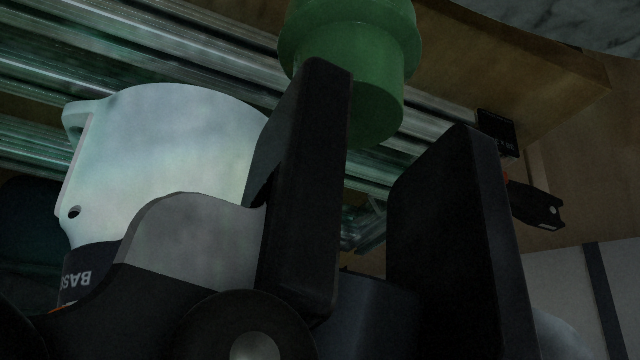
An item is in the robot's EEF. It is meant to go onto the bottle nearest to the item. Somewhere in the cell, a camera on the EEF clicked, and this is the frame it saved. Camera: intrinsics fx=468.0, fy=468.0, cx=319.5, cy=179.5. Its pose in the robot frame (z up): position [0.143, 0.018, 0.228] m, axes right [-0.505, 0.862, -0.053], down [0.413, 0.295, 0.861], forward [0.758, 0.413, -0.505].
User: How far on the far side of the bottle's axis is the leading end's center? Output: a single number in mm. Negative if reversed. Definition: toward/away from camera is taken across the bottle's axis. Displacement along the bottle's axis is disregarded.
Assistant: -2
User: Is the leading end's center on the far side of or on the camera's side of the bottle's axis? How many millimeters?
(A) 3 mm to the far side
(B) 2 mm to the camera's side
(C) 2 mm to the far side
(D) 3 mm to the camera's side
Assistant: B
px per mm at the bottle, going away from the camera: 3.5
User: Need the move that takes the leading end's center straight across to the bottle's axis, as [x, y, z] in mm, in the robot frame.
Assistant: [1.7, 0.4, 0.0]
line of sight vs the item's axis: 82°
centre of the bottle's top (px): (346, 118)
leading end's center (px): (345, 282)
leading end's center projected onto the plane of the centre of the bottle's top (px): (349, 113)
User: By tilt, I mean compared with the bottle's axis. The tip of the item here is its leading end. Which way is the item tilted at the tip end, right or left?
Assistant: Right
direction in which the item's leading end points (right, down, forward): [0.23, -0.91, 0.34]
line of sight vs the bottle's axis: 52°
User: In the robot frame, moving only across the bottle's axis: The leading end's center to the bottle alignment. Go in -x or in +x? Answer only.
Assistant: +x
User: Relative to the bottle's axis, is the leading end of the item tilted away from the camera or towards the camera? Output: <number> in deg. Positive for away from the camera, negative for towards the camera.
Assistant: -10
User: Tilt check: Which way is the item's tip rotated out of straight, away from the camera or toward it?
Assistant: The tip is rotated 10° toward the camera.
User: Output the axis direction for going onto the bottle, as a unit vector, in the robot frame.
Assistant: [0.00, 0.00, -1.00]
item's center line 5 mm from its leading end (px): (337, 318)
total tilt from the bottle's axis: 14°
